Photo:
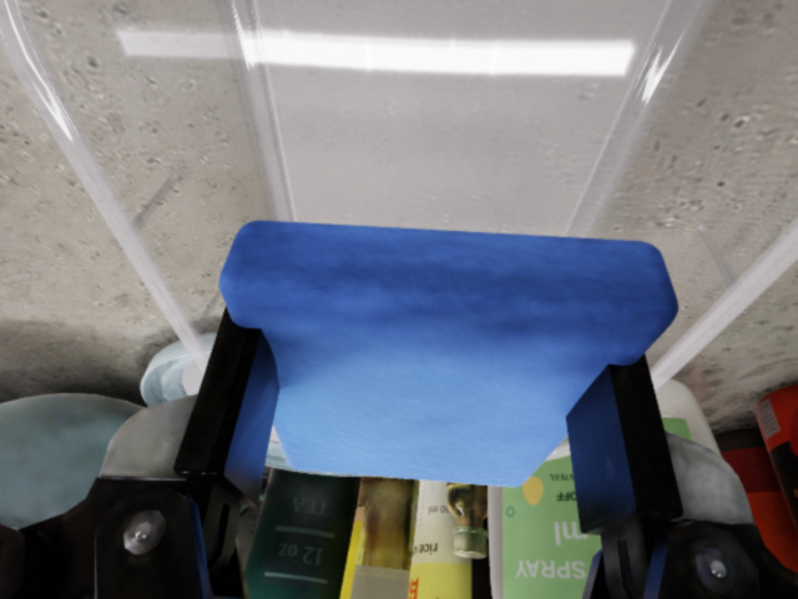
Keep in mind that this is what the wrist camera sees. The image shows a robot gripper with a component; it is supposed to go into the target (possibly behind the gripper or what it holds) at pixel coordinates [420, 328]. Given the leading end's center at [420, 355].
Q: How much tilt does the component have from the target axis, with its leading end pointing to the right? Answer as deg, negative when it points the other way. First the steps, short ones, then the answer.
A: Leading end at [420, 355]
10 mm back along its center line: [417, 393]
If it were straight, that would be at [417, 394]
The difference has a component of 0.7 px to the right
At about 4.41 px/mm, that's 0.7 / 4.41 = 0.2 mm
Its rear end leans asin(0.2 / 10) = 1° that way, so its leading end points to the left
Answer: -1

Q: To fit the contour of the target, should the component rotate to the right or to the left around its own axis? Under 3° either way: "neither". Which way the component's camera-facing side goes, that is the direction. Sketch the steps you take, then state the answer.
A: Across its leading end, its midline runs from [279, 341] to [561, 370]
Matched to the target, that would run from [279, 342] to [562, 369]
So it's rolled about 1° to the right
Answer: neither

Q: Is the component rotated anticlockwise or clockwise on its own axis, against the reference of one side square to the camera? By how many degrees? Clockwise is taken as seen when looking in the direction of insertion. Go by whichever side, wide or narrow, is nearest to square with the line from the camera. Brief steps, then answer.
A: Across its leading end, its midline runs from [279, 341] to [561, 370]
Square to the camera, that would run from [280, 346] to [564, 366]
So it's rolled about 4° clockwise
Answer: 4° clockwise

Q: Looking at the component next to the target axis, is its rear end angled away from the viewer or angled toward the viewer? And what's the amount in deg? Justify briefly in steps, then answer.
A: If it were straight, the component would be seen about 60° from end-on
It's seen about 59° from end-on
Its rear end leans 60 - 59 = 1° toward the viewer, so its leading end points away from the viewer
Answer: 1° toward

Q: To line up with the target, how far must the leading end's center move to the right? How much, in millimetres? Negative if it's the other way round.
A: -0.5

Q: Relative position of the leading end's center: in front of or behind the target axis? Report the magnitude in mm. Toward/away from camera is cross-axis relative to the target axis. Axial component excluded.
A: 6.2 mm behind

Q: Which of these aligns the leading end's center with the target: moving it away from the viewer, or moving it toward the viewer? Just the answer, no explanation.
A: toward
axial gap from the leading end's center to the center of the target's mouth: 3.8 mm
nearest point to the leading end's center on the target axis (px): [419, 342]
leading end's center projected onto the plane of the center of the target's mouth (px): [421, 342]
